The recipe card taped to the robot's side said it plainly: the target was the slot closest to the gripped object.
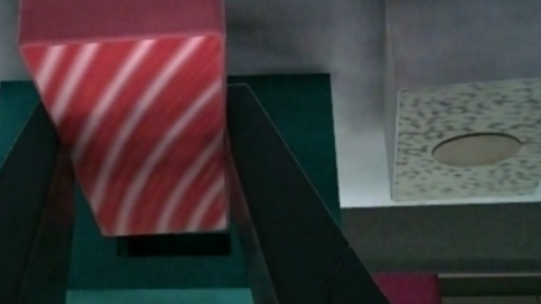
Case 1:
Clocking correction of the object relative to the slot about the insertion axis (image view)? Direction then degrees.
CW 3 deg
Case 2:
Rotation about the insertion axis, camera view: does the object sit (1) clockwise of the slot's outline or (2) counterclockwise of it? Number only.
2
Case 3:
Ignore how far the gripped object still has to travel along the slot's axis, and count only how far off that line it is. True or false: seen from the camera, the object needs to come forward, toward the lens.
False
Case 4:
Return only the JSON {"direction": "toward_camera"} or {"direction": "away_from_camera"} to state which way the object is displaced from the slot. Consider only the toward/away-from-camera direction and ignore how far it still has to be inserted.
{"direction": "toward_camera"}
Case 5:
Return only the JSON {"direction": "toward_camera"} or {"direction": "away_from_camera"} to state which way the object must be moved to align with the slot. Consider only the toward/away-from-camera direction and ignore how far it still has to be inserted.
{"direction": "away_from_camera"}
